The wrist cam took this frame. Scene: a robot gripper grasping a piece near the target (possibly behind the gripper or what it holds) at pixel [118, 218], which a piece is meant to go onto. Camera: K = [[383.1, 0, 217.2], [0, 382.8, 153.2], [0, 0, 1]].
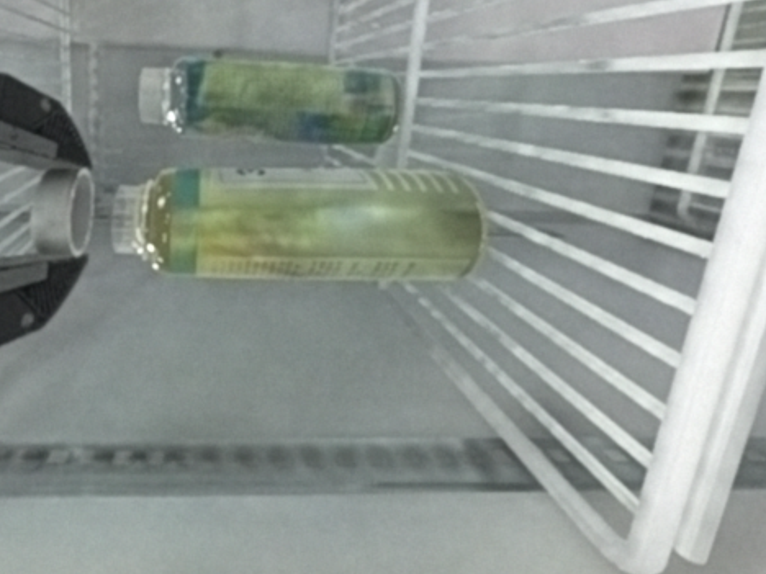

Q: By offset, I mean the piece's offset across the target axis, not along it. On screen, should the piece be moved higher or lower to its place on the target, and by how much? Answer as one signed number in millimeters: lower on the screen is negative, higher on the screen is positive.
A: -3 mm

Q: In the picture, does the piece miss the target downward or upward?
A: It misses upward in the picture.

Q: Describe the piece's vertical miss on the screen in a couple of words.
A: Too far up

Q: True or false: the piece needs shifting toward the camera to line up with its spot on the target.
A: False
